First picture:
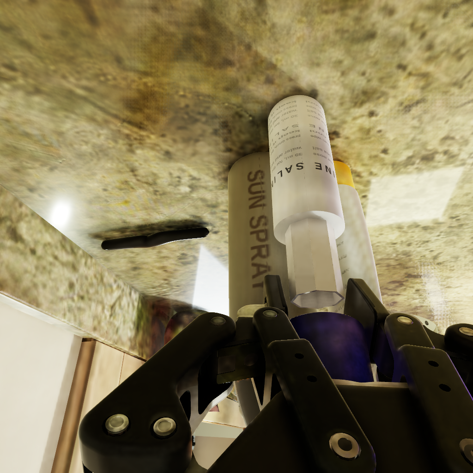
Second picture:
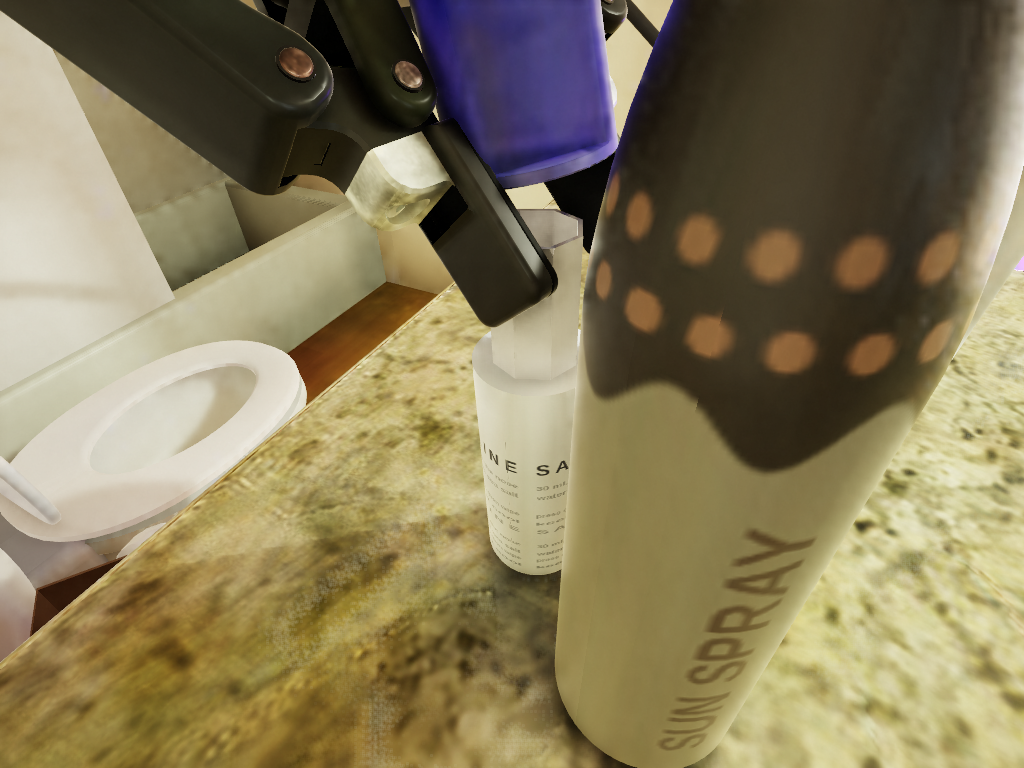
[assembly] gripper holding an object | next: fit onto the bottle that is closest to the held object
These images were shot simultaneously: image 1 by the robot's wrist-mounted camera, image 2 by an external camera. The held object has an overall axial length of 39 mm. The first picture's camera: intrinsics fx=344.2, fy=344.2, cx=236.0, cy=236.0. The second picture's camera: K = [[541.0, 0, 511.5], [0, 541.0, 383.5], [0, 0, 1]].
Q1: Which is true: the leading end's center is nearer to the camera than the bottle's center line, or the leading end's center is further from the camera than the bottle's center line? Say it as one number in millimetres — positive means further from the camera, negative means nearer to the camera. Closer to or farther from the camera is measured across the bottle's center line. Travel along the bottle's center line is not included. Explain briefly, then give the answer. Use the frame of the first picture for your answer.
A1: The first picture: leading end at (320, 332), bottle at (317, 300)
The second picture: leading end at (535, 163), bottle at (534, 227)
Let g be the gap along the axis, d the offset away from the first picture's camera, and s the offset to the right in the first picture
s ≈ -0.2 mm
In the first picture it looks 13.6 mm out along the axis: 0.94 g + 0.34 d = 13.6
In the second picture it looks 0.3 mm across the axis (right is positive): 0.9 d + 0.43 s = 0.3
Solving: g = 14.3 mm, d = 0.4 mm
Answer: 0.4
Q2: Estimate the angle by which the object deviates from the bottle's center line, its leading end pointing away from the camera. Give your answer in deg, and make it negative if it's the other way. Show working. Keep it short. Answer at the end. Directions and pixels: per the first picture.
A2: If it were straight, the object would be seen about 75° from end-on
It's seen about 63° from end-on
Its back end leans 75 - 63 = 12° nearer to the camera, so its leading end points further from the camera
Answer: 12
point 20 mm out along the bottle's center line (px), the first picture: (322, 346)
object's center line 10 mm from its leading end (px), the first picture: (323, 355)
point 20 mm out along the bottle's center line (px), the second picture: (533, 134)
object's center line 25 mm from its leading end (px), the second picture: (509, 25)
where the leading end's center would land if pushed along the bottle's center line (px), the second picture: (535, 228)
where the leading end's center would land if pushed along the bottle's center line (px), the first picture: (316, 300)
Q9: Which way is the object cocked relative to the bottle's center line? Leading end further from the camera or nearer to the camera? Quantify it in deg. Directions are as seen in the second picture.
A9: nearer, 5 deg
